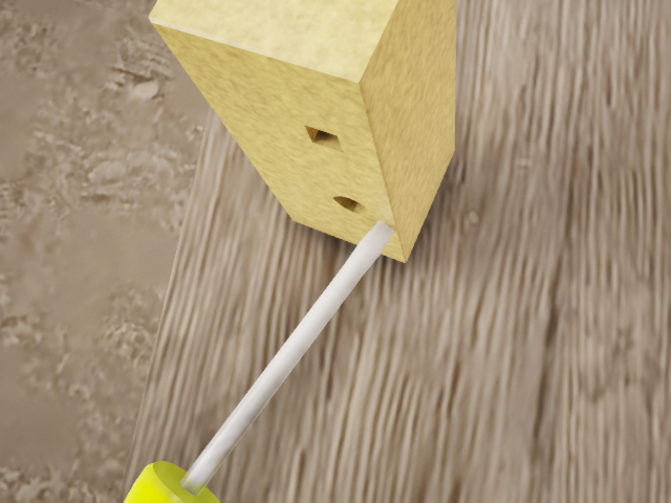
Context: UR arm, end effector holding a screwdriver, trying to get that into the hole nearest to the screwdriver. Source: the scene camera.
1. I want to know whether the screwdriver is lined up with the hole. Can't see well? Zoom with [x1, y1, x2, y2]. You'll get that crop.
[270, 120, 480, 330]
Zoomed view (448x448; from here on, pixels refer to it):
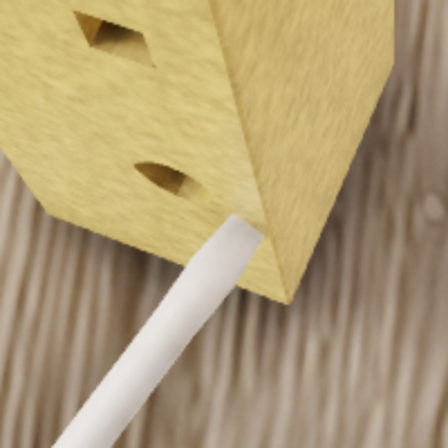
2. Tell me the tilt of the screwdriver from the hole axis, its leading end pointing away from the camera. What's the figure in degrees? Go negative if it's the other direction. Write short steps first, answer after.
If it were straight, the screwdriver would be seen about 74° from end-on
It's seen about 75° from end-on
Its tail end leans 75 - 74 = 1° away from the camera, so its leading end points towards the camera
So: -1
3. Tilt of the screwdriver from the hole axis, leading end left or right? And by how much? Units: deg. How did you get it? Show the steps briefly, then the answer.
Leading end at [248, 225]
20 mm back along its center line: [144, 363]
If it were straight, that would be at [178, 382]
The difference has a component of 38.7 px left
At about 8.94 px/mm, that's 38.7 / 8.94 = 4.3 mm
Its tail end leans asin(4.3 / 20) = 12° that way, so its leading end points right
So: 12° right
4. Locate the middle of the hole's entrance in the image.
[174, 182]
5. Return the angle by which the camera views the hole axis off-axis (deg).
74
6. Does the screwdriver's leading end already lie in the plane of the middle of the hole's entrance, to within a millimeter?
Yes
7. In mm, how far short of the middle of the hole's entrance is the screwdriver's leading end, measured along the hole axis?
0.5 mm
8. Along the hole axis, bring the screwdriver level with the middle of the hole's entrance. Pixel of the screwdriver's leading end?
[250, 221]
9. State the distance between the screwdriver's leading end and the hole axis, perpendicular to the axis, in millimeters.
9.8
